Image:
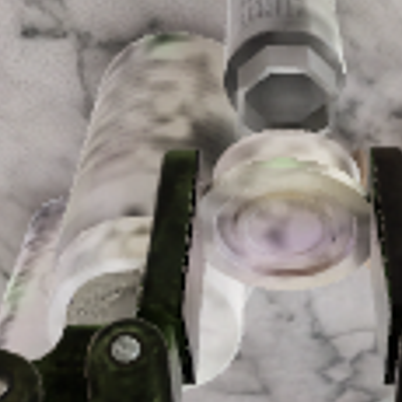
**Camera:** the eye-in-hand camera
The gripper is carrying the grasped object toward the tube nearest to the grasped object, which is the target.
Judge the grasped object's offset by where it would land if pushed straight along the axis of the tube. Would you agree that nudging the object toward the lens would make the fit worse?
Yes
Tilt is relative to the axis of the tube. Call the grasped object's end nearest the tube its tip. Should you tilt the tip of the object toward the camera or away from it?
away
